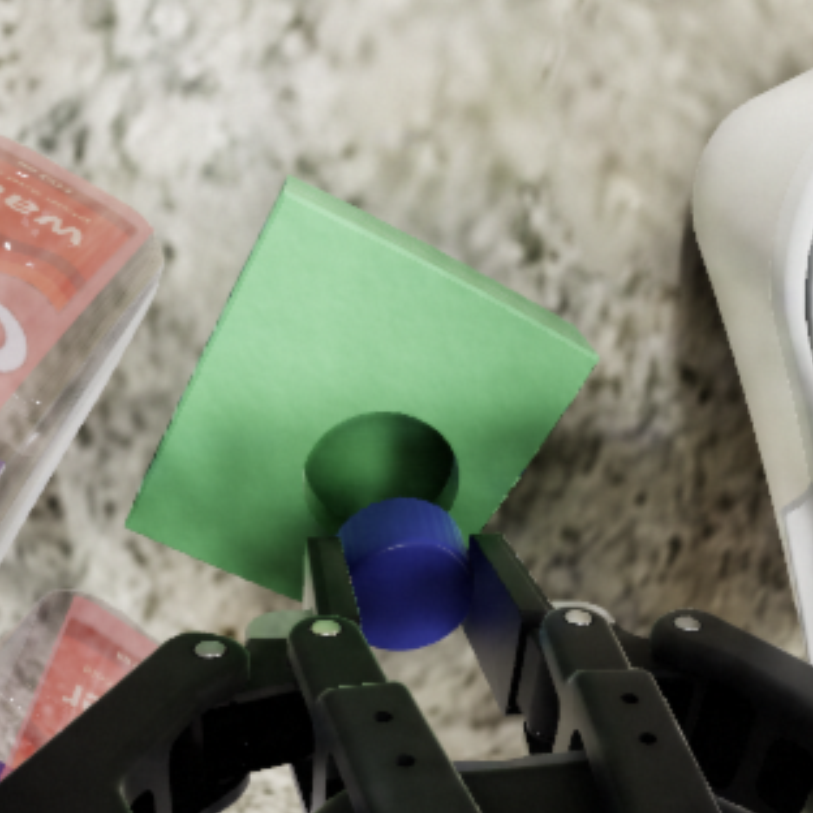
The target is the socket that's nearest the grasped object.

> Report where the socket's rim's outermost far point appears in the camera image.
x=388, y=547
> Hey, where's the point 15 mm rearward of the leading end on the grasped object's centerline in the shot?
x=407, y=595
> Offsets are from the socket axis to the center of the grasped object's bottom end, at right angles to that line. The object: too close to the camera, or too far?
Too far
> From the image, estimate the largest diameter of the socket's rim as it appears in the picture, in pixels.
157 px
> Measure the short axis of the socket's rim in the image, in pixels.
135 px
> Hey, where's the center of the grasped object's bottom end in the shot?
x=397, y=556
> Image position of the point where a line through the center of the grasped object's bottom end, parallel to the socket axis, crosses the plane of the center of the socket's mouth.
x=396, y=547
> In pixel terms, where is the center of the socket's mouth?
x=381, y=483
